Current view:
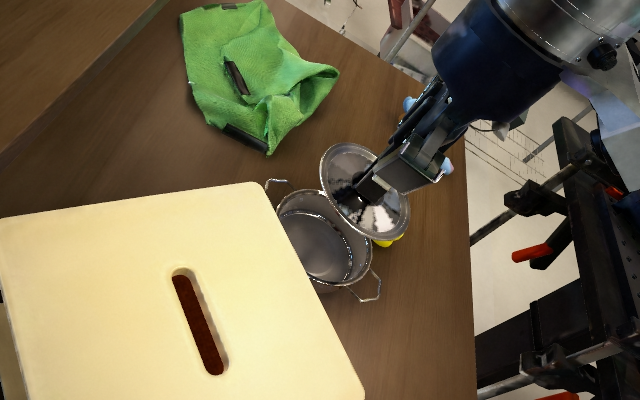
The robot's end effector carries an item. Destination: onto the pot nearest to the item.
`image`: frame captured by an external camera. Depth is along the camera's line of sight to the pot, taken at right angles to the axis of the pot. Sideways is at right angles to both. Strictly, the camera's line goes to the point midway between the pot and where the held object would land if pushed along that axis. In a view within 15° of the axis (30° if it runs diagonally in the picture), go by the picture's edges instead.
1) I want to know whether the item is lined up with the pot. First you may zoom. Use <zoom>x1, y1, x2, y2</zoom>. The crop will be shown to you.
<zoom>210, 120, 430, 340</zoom>
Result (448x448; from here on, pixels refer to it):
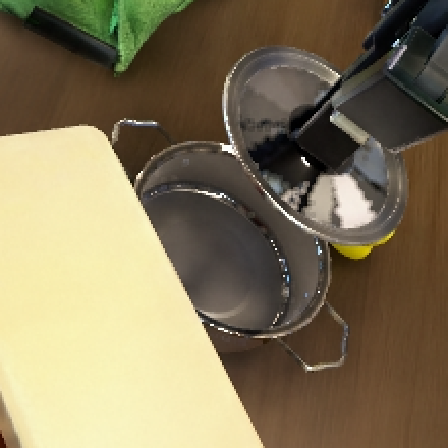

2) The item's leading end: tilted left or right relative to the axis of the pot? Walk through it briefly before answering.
Leading end at (316, 144)
10 mm back along its center line: (330, 132)
If it were straight, that would be at (328, 131)
The difference has a component of 2.5 px right
At about 2.37 px/mm, that's 2.5 / 2.37 = 1.1 mm
Its top leans asin(1.1 / 10) = 6° that way, so its leading end points left
Answer: Left

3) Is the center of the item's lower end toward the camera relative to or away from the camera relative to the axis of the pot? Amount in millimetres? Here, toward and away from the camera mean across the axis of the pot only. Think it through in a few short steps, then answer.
Leading end at (316, 144), pot at (235, 233)
Gap along the axis ≈ 44.1 mm
Pushed straight on, it lands at (265, 198)
Its miss has a component of 46.1 px away from the camera
Scale that way ≈ 1.58 px/mm
Offset = 46.1 / 1.58 = 29.2 mm
Answer: Away, 29.2 mm

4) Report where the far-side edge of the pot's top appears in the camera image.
(287, 177)

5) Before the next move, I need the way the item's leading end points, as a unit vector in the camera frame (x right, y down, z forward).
[-0.54, 0.48, 0.69]

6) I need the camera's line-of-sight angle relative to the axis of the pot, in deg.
43 deg

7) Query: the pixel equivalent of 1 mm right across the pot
2.3
